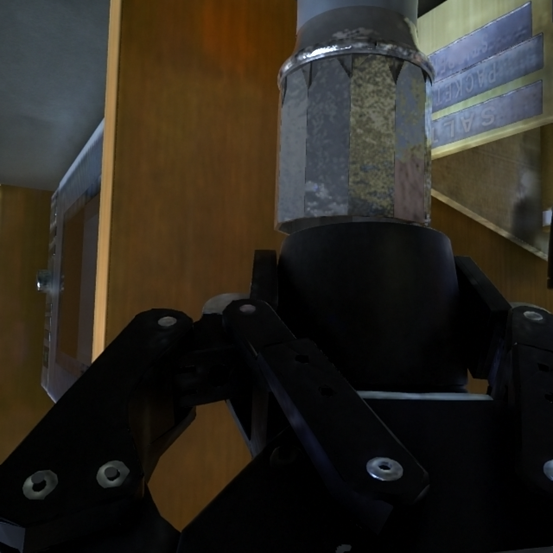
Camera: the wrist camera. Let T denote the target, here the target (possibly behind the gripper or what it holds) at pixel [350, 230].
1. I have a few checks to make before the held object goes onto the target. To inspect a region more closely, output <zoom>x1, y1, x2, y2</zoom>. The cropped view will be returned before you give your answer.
<zoom>210, 120, 510, 420</zoom>
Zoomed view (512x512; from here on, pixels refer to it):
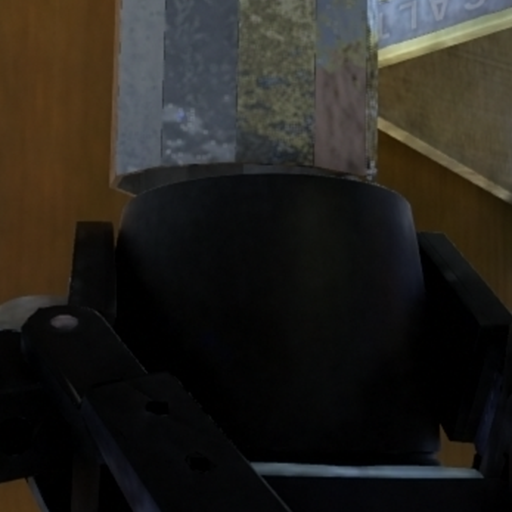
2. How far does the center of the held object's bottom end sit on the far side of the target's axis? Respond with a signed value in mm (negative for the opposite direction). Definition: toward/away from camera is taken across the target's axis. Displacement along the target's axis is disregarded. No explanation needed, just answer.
-7
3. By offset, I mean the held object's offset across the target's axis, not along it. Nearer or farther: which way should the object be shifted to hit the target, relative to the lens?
Farther
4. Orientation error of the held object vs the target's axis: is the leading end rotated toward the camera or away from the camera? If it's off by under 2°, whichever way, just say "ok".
Away
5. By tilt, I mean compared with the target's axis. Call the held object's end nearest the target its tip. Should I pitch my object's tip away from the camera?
No.
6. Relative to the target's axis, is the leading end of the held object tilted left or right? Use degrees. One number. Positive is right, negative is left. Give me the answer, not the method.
-1
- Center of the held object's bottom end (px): (262, 210)
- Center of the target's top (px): (239, 188)
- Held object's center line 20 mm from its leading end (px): (263, 320)
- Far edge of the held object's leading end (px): (260, 239)
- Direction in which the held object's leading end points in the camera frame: [0.02, -0.98, 0.17]
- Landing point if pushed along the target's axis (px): (262, 182)
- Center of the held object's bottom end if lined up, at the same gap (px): (239, 216)
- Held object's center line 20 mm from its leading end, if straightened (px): (261, 321)
